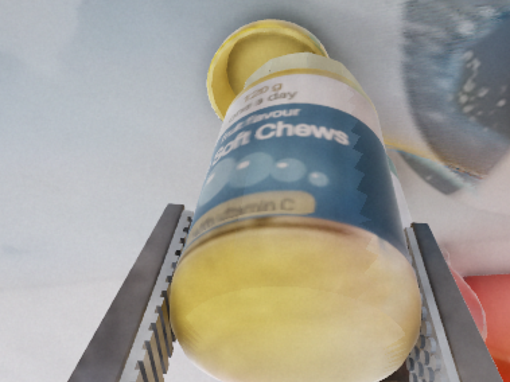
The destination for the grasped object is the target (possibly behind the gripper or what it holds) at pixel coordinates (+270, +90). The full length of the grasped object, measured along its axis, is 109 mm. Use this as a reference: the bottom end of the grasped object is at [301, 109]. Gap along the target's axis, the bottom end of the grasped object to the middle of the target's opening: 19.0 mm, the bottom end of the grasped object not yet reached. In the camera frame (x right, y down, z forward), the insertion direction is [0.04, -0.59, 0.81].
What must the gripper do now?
Swing the grasped object's tail end 5° toward the camera, pivoting on its leading end. Move the grasped object 15.1 mm left and 1.9 mm away from the camera. Then guide it straight in.
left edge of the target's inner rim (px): [211, 84]
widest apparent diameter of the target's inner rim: 118 px
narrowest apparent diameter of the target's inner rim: 107 px
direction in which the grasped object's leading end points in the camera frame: [0.05, -0.65, 0.76]
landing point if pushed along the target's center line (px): [302, 90]
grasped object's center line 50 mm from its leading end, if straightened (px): [300, 179]
